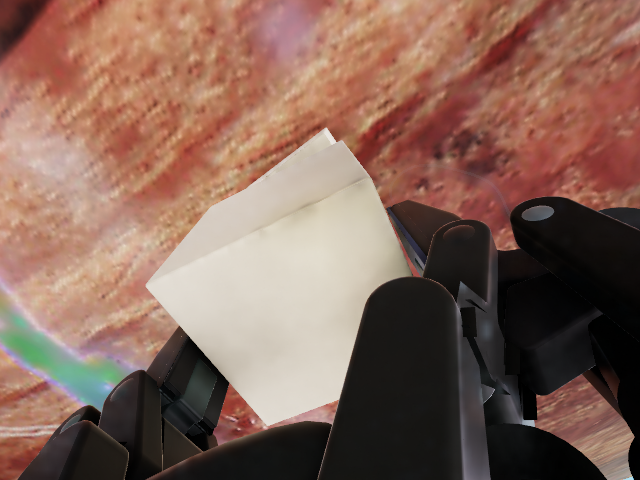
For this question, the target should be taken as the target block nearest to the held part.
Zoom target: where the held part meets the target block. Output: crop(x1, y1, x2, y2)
crop(140, 100, 460, 420)
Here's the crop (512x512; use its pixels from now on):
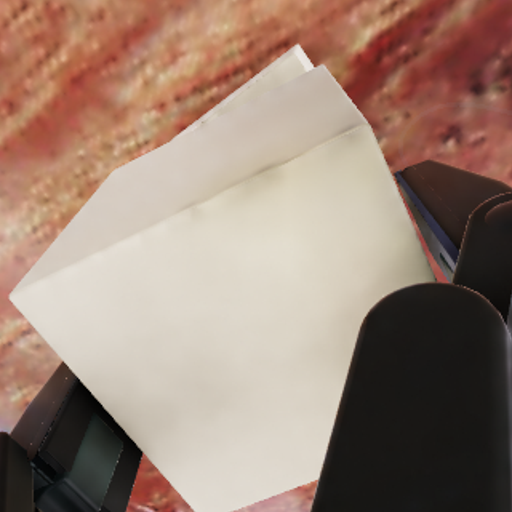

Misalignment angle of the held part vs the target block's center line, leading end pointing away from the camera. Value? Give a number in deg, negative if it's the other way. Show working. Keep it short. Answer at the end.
Leading end at (268, 216)
50 mm back along its center line: (267, 327)
If it were straight, that would be at (250, 314)
The difference has a component of 10.6 px away from the camera
At about 4.73 px/mm, that's 10.6 / 4.73 = 2.2 mm
Its tail end leans asin(2.2 / 50) = 3° that way, so its leading end points toward the camera
So: -3

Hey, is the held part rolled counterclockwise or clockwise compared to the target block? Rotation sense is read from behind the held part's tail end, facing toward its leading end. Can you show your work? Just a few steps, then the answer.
Across its leading end, its midline runs from (173, 260) to (370, 168)
Matched to the target block, that would run from (184, 273) to (361, 152)
So it's rolled about 10° clockwise
So: Clockwise

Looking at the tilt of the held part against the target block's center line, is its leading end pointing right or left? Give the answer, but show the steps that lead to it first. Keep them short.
Leading end at (268, 216)
50 mm back along its center line: (267, 327)
If it were straight, that would be at (250, 314)
The difference has a component of 19.4 px right
At about 5.52 px/mm, that's 19.4 / 5.52 = 3.5 mm
Its tail end leans asin(3.5 / 50) = 4° that way, so its leading end points left
So: Left

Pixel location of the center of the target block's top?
(271, 206)

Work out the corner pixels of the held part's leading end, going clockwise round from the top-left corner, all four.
(112, 170), (323, 62), (410, 257), (225, 337)

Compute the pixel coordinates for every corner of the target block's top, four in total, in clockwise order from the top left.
(122, 181), (294, 50), (417, 230), (252, 331)

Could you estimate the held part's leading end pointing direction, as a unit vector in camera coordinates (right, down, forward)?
[-0.03, -0.42, 0.91]

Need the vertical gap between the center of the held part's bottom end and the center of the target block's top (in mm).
8.4 mm

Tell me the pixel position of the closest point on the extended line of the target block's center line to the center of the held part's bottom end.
(269, 216)

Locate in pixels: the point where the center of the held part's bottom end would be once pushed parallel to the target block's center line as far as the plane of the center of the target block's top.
(270, 205)

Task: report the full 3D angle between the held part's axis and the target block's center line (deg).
5 degrees
